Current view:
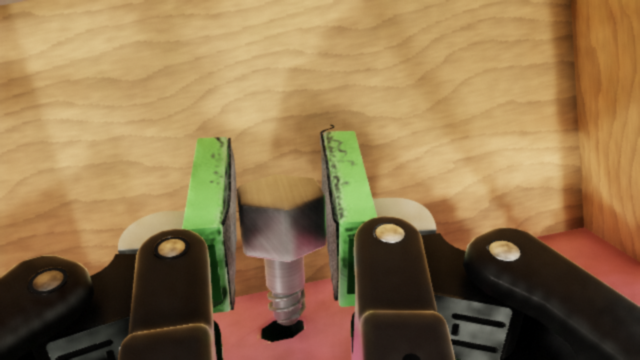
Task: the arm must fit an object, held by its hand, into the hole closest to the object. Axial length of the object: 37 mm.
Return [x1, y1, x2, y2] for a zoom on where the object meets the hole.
[210, 140, 410, 340]
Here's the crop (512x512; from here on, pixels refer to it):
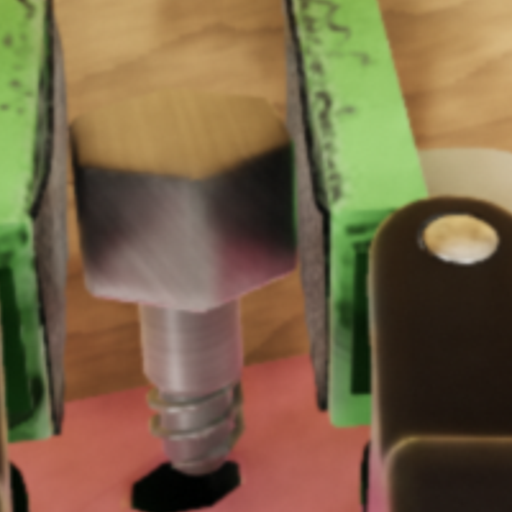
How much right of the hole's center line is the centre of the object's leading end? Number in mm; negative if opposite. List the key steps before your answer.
Leading end at [199, 461], hole at [184, 479]
Gap along the axis ≈ 1.9 mm
Pushed straight in, it lands at [202, 477]
Its miss has a component of 18.4 px right
Scale that way ≈ 9.81 px/mm
Offset = 18.4 / 9.81 = 1.9 mm
Final answer: +1.9
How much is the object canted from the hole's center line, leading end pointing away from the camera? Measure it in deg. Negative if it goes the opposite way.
+7
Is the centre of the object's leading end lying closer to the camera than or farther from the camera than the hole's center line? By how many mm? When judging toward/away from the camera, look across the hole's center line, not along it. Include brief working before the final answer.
Leading end at [199, 461], hole at [184, 479]
Gap along the axis ≈ 1.9 mm
Pushed straight in, it lands at [202, 477]
Its miss has a component of 3.1 px closer to the camera
Scale that way ≈ 4.83 px/mm
Offset = 3.1 / 4.83 = 0.6 mm
Final answer: Closer, 0.6 mm
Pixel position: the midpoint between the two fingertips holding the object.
[176, 72]
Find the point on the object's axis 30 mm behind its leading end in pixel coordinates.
[183, 194]
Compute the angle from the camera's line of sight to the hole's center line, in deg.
61°
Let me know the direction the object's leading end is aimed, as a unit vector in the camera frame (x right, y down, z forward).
[0.03, 0.93, 0.36]
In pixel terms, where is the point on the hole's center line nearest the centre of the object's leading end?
[180, 462]
